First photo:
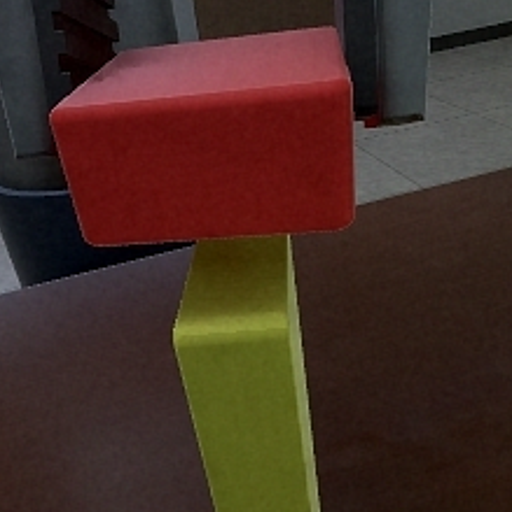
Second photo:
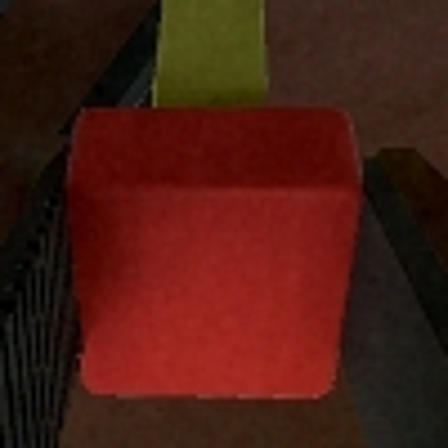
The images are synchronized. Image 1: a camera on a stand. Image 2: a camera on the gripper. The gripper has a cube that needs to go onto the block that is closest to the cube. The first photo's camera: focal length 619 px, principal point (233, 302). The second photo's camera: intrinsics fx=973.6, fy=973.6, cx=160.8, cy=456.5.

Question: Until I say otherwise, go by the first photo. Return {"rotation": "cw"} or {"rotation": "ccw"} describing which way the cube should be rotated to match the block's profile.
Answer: {"rotation": "ccw"}

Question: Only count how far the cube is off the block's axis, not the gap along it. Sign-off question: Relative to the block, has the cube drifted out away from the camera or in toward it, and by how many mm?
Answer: Out away from the camera, 3.3 mm

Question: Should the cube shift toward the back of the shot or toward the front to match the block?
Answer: Toward the front

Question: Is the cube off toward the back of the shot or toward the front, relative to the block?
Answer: Toward the back
